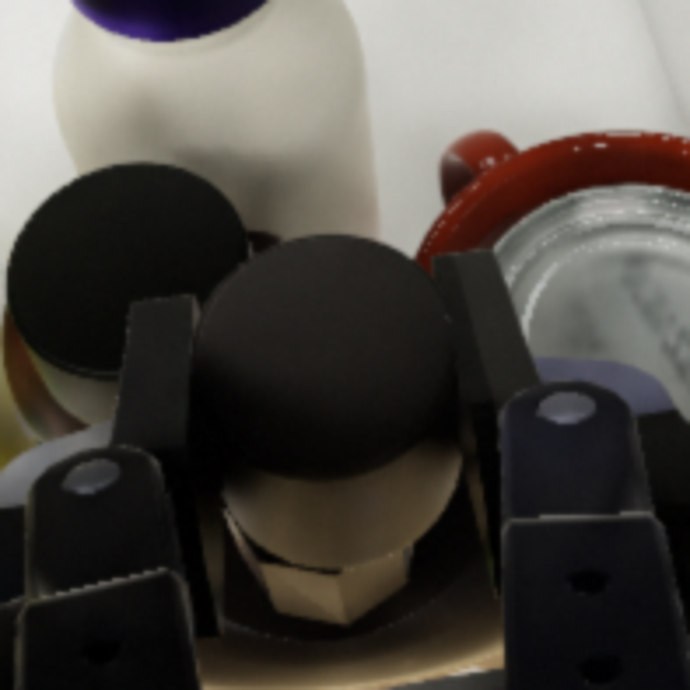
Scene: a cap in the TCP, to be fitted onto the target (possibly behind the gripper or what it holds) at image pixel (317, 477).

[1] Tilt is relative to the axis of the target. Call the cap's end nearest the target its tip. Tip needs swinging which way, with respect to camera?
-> Away from the camera.

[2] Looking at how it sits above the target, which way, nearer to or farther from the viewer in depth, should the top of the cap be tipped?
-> Toward the viewer

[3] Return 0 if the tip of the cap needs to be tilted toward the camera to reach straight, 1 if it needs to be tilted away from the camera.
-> 1

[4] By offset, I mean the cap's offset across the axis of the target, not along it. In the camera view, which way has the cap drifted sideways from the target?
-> To the right

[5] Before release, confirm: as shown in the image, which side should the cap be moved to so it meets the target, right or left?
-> Left

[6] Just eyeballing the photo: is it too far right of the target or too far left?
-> It's too far right.
